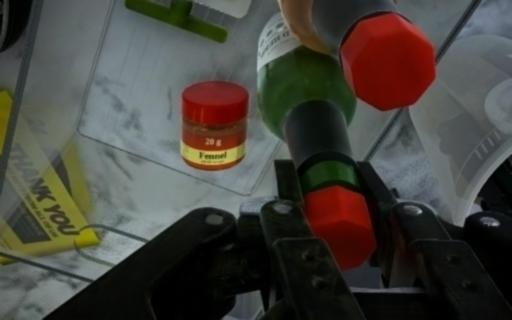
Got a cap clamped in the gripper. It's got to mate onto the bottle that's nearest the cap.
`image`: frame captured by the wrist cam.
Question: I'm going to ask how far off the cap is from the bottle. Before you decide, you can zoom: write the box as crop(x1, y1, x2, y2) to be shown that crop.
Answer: crop(290, 150, 420, 280)
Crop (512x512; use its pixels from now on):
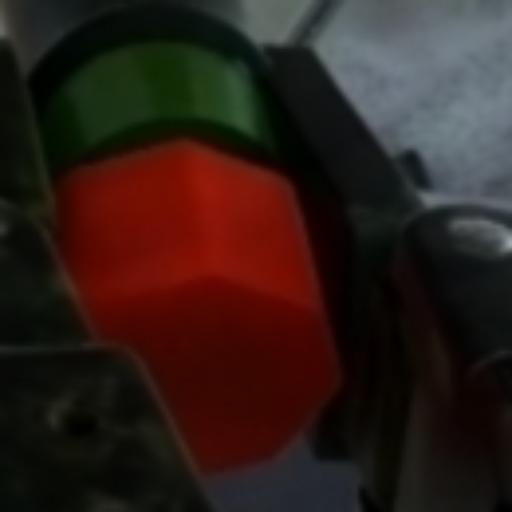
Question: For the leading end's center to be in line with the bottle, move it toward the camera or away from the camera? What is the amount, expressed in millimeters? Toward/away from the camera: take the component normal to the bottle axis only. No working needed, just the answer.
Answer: Toward, 0.5 mm
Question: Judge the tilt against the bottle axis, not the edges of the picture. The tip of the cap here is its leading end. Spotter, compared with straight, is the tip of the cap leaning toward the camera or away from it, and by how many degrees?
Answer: Toward the camera, 5°
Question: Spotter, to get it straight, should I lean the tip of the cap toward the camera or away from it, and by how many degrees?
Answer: Away from the camera, 5°
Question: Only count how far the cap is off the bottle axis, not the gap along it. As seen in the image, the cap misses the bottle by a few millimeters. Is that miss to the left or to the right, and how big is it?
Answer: To the left, 1.5 mm
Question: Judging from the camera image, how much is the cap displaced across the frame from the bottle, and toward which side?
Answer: 1.5 mm toward the left
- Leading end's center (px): (161,255)
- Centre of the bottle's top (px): (170,216)
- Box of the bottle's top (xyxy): [51, 117, 291, 308]
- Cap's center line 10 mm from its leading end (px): (180,344)
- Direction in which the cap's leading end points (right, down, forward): [-0.02, -0.59, 0.81]
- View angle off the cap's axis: 44°
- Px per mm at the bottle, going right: 12.1
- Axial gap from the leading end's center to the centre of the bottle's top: 4.1 mm
